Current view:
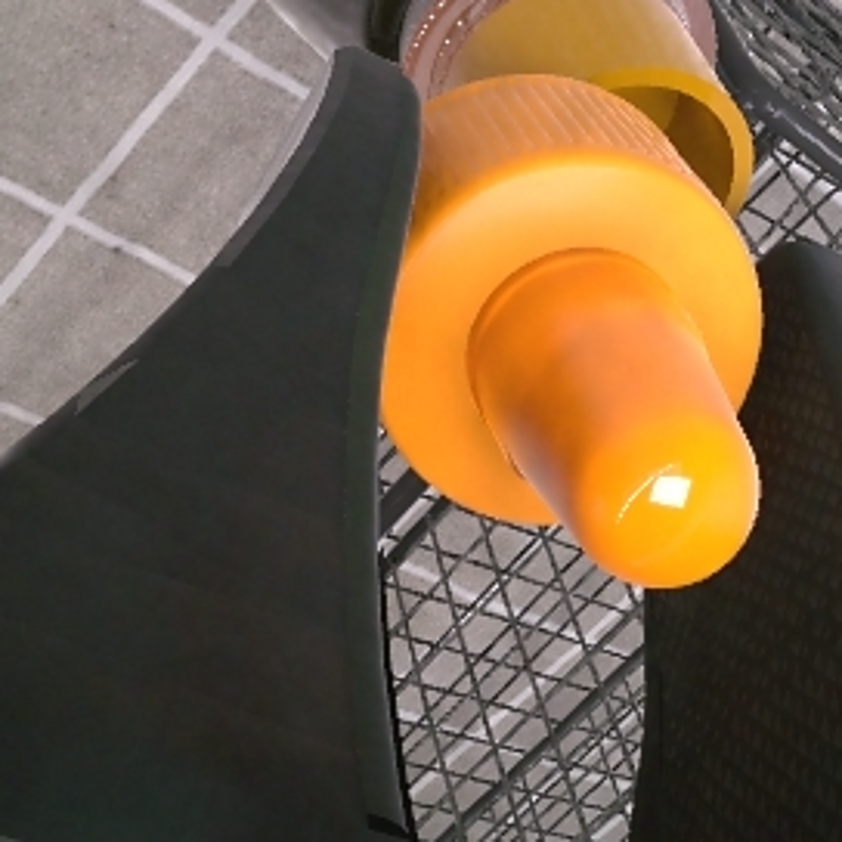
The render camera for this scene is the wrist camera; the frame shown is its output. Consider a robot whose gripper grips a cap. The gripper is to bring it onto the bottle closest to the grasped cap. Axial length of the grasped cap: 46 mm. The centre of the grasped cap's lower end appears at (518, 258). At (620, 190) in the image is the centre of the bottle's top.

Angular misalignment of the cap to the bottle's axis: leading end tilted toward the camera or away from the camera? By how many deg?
18 degrees away

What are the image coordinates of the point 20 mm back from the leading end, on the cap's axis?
(577, 351)

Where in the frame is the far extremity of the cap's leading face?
(597, 405)

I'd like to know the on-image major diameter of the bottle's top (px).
288

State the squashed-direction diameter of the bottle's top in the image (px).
218

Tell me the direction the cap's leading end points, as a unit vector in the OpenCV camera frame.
[-0.25, -0.34, 0.91]

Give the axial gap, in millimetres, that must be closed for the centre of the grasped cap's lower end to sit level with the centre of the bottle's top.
5.8 mm

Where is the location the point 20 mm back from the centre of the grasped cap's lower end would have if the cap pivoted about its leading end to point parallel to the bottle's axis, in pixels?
(587, 421)
